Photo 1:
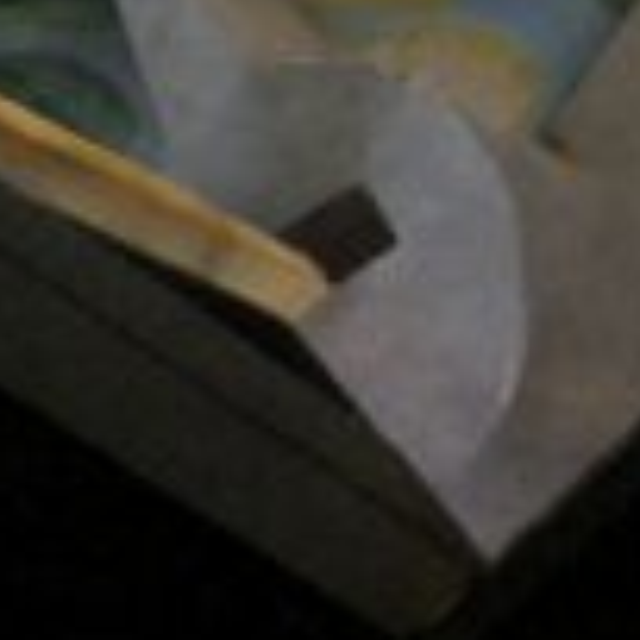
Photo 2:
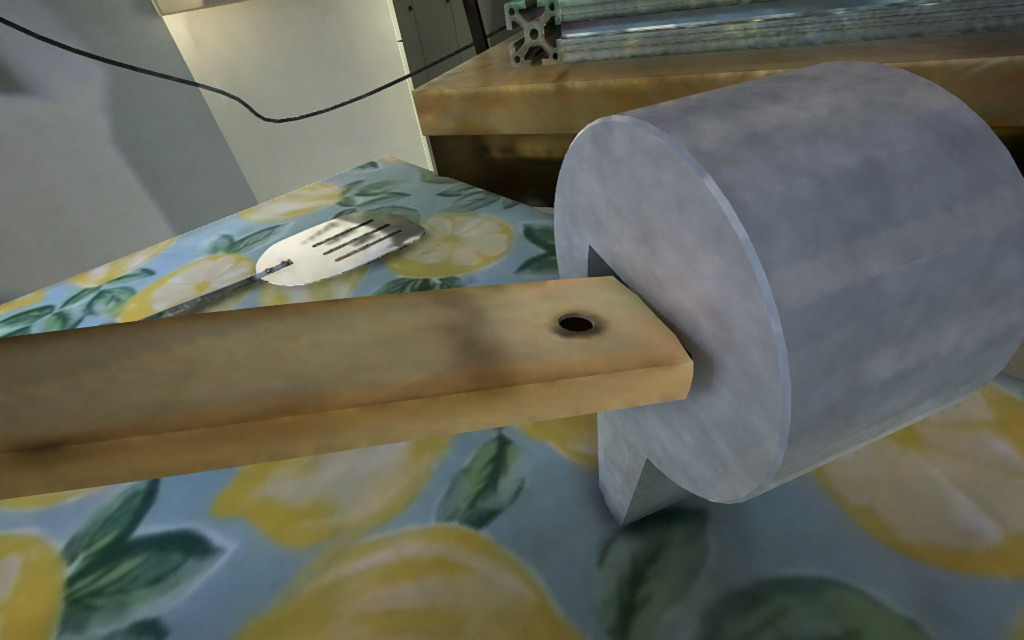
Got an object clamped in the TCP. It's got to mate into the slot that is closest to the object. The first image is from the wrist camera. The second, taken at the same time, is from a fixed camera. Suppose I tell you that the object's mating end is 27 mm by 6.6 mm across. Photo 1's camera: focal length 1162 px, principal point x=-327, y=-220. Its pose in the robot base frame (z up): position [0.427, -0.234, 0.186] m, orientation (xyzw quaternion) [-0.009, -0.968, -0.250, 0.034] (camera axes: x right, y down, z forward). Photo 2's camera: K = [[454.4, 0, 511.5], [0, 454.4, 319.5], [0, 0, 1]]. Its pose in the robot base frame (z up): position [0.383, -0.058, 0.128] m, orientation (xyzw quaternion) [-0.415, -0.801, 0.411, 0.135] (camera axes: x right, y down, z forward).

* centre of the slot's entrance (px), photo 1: x=294, y=266
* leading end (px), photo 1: x=260, y=326
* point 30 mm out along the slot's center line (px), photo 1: x=148, y=204
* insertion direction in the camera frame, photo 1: [0.85, 0.42, 0.30]
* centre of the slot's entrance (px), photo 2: x=630, y=316
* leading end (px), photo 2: x=653, y=328
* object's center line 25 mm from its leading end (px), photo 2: x=491, y=347
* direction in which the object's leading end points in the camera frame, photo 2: [0.98, -0.10, 0.19]
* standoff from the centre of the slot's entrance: 1.6 mm
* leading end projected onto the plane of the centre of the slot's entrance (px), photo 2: x=662, y=324
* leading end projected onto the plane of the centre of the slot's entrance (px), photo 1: x=268, y=329

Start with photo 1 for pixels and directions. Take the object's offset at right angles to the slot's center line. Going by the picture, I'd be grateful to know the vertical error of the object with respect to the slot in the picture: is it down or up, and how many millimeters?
Down, 9.9 mm

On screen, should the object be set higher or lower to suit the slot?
higher

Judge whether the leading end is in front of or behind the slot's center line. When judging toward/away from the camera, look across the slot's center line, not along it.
behind

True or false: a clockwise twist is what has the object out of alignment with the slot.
False

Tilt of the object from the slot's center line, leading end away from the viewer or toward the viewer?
away

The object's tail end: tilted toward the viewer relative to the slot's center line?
yes
